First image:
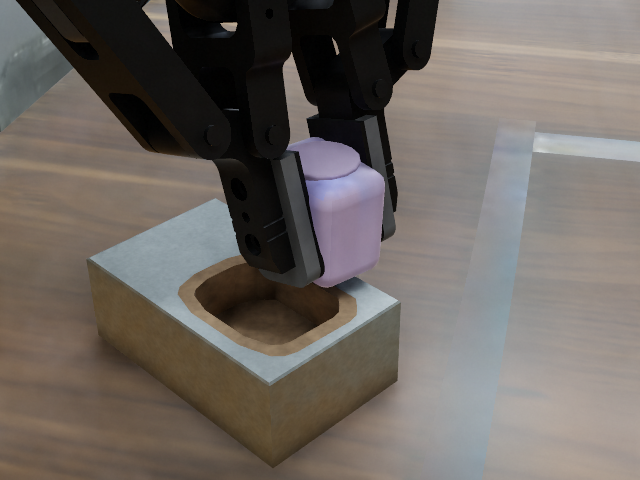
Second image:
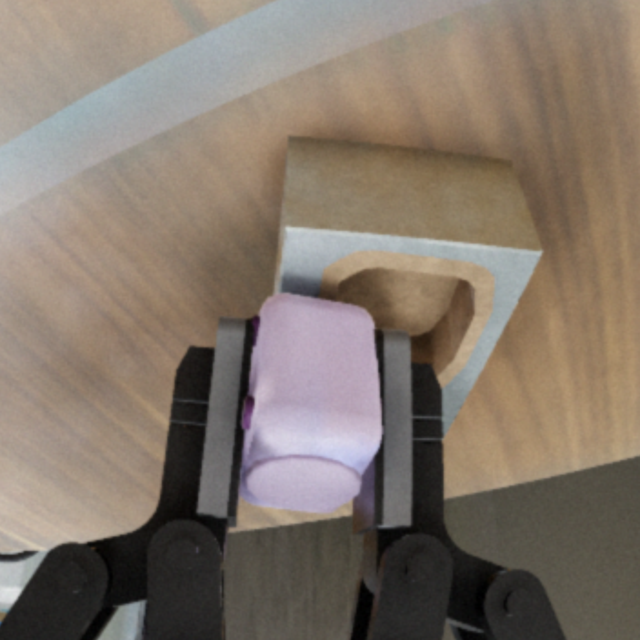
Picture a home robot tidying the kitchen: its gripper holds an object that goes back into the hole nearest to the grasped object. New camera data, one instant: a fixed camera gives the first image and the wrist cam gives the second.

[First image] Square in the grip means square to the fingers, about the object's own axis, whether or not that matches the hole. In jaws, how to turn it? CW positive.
-6°

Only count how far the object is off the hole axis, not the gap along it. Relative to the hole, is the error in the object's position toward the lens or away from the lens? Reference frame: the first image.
Away from the lens

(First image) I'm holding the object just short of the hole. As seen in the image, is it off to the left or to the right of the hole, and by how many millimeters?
To the right, 15.9 mm
